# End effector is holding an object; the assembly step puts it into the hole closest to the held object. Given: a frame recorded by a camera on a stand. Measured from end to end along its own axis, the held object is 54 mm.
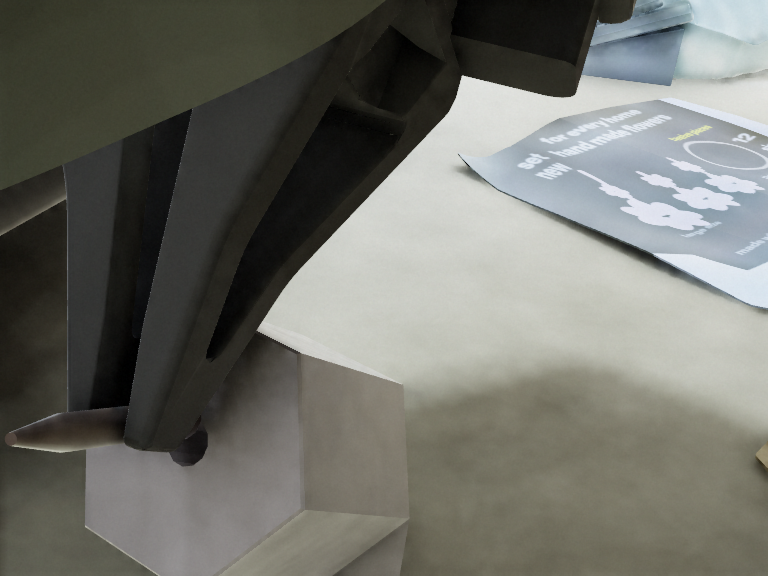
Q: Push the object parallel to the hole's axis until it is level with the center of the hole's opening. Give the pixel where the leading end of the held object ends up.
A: [195, 419]
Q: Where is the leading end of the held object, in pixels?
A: [184, 417]
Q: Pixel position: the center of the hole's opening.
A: [187, 442]
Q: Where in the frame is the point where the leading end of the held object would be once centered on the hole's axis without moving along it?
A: [175, 440]
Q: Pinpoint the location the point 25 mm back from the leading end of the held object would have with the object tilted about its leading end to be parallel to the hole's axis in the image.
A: [82, 398]
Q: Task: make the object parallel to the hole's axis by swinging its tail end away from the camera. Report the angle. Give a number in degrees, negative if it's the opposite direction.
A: 15
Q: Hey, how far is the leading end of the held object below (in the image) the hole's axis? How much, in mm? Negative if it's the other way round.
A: -3.9
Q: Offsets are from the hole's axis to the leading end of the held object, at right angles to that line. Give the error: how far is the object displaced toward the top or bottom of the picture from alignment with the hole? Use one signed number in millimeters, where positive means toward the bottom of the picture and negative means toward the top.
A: -3.9 mm
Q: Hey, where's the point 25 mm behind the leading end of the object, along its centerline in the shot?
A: [117, 425]
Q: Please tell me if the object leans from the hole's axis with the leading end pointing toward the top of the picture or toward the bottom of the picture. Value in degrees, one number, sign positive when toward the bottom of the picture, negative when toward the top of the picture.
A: -7
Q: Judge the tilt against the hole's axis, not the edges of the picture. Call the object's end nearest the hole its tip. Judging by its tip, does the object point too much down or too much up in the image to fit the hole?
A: up
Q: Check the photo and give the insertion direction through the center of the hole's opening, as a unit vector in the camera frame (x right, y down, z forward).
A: [0.44, 0.20, 0.88]
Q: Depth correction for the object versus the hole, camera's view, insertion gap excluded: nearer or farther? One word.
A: farther
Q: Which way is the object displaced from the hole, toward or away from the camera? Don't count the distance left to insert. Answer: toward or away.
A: toward
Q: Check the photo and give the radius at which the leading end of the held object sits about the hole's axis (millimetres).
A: 3.9
